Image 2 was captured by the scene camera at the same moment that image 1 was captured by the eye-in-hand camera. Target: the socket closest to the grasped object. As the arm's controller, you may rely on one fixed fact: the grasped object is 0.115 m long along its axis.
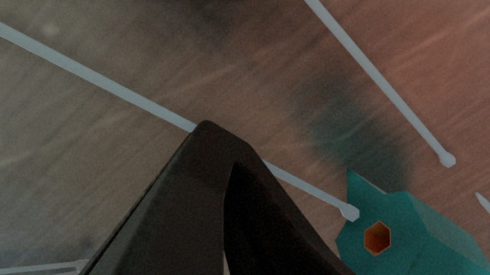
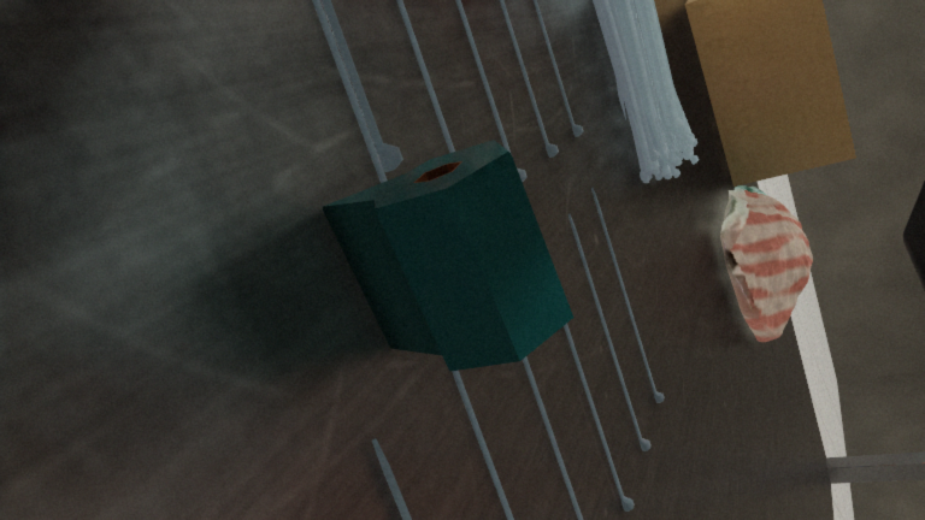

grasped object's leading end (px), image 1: (356, 215)
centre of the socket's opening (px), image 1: (377, 238)
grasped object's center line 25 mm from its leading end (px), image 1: (299, 187)
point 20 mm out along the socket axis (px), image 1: (331, 212)
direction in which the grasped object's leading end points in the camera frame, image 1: [0.75, 0.41, 0.52]
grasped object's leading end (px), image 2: (394, 169)
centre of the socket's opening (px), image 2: (437, 172)
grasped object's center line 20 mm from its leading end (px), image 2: (358, 72)
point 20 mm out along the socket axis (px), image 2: (397, 77)
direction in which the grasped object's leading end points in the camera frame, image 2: [0.31, 0.88, 0.36]
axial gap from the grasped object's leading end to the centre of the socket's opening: 4 mm
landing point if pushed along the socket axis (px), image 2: (401, 185)
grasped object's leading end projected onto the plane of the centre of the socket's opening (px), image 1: (363, 220)
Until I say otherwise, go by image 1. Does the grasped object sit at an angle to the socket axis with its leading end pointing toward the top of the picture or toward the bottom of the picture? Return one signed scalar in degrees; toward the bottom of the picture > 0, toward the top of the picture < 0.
-2
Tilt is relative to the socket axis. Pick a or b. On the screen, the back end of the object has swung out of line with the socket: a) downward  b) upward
a
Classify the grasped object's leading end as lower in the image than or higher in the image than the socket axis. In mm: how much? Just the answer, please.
3 mm higher
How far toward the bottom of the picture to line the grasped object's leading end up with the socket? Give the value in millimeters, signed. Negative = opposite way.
3
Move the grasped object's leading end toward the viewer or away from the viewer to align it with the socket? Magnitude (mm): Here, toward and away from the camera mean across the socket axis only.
8 mm toward
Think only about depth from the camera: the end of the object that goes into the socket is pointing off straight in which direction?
Away from the camera
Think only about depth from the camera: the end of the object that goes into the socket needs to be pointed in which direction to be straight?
Toward the camera
